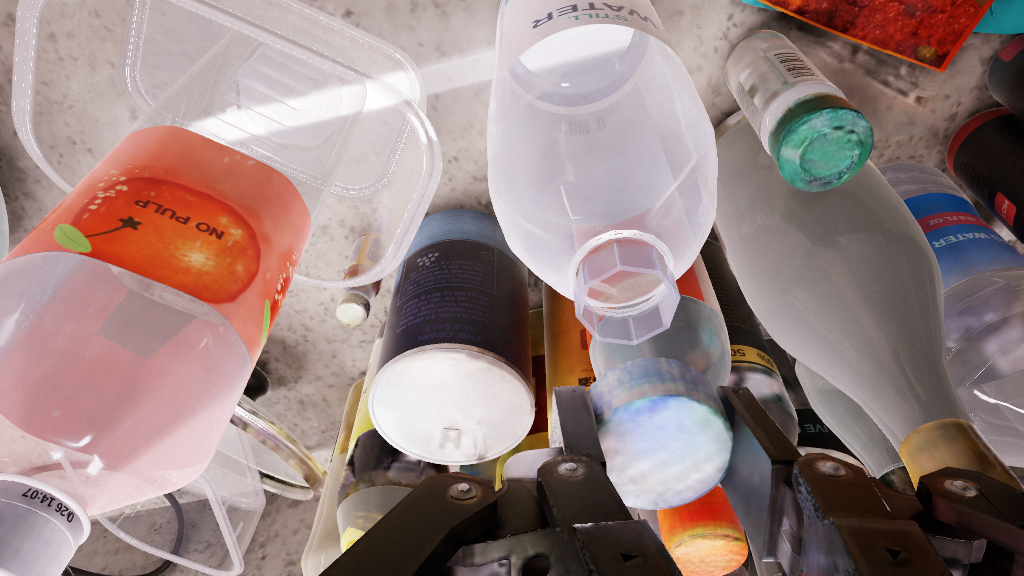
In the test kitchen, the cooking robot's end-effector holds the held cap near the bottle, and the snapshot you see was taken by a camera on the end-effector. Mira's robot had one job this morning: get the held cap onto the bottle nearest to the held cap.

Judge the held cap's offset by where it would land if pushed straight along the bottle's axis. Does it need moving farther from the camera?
No.
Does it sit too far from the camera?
Yes.
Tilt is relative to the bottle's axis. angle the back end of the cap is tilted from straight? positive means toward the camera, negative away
+10°
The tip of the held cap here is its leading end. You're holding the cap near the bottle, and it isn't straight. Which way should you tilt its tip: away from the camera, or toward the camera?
toward
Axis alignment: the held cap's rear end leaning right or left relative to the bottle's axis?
right
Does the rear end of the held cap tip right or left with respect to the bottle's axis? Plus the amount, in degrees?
right, 3°
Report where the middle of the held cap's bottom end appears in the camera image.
(648, 415)
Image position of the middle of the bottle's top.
(627, 306)
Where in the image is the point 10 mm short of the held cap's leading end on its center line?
(656, 443)
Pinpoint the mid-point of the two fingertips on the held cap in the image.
(647, 425)
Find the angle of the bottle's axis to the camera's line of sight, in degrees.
39°
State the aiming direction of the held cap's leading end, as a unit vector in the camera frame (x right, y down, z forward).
[0.00, -0.46, 0.89]
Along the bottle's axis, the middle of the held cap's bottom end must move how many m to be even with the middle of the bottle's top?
0.0331 m
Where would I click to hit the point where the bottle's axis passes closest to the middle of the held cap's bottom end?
(645, 397)
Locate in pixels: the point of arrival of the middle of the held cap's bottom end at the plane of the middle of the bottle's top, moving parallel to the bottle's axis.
(630, 324)
